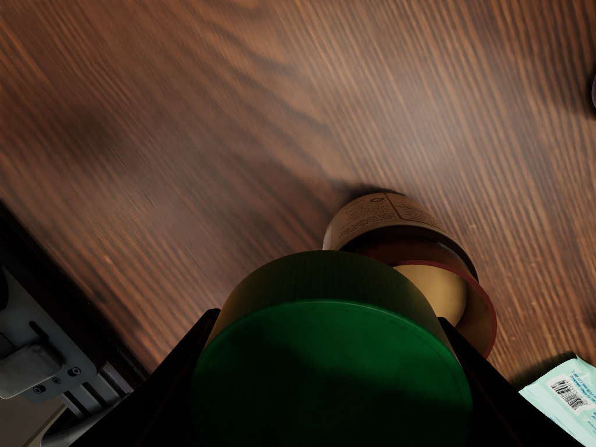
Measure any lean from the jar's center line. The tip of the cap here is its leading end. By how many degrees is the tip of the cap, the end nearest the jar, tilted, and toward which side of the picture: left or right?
2° to the left
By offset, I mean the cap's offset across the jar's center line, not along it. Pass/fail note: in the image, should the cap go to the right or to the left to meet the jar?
To the right
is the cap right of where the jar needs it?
no
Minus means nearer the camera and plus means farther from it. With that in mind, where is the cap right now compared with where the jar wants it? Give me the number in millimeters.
-12.9 mm
